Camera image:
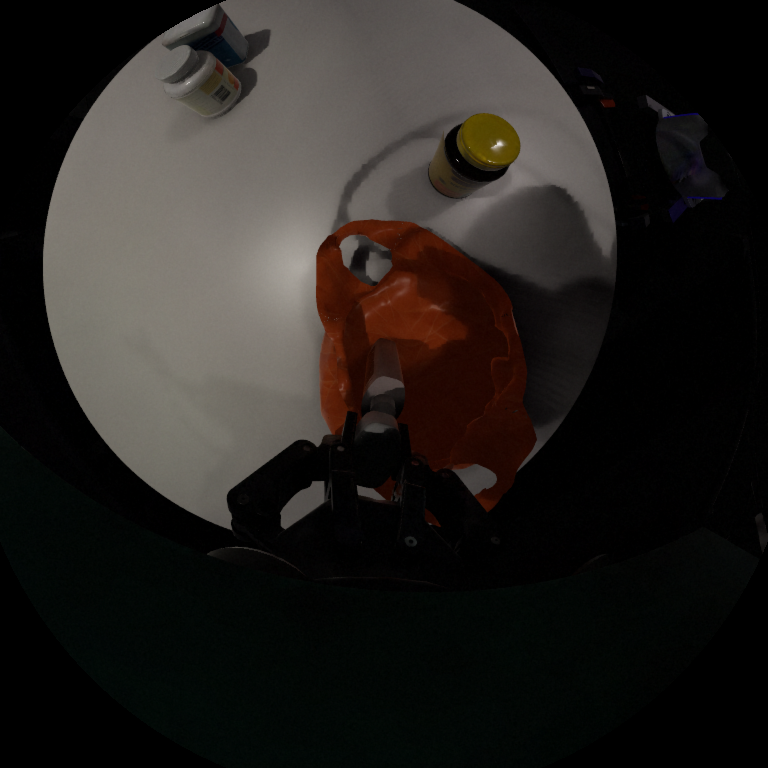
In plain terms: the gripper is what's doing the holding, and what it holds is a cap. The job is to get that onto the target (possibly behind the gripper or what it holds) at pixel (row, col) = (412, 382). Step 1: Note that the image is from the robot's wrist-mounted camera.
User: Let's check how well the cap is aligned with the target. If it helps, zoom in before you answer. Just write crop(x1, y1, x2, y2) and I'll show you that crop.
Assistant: crop(290, 360, 420, 490)
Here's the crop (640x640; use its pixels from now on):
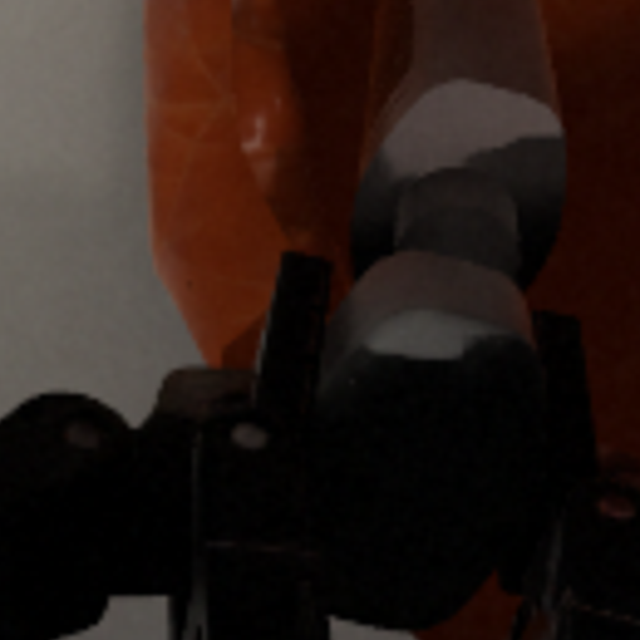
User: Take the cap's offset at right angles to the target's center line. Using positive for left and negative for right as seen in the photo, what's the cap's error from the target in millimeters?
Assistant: +6.5 mm
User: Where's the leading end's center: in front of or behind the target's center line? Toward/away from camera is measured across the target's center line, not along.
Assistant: behind
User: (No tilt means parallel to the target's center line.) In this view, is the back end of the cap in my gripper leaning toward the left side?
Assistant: No
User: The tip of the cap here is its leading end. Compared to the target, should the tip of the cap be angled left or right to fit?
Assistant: Right.
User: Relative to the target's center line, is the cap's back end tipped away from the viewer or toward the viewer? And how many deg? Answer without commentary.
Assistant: 11° toward
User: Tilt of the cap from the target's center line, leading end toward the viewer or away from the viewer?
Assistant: away
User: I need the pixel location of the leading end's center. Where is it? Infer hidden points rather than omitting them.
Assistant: (410, 408)
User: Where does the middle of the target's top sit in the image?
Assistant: (457, 260)
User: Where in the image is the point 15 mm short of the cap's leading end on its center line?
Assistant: (414, 461)
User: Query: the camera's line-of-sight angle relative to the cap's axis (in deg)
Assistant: 27
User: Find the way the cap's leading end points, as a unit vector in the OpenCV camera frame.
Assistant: [-0.07, -0.25, 0.96]
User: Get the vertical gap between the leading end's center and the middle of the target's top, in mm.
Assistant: 21.0
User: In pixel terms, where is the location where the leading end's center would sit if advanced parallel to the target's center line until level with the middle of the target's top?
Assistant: (412, 321)
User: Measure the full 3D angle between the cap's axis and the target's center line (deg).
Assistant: 12
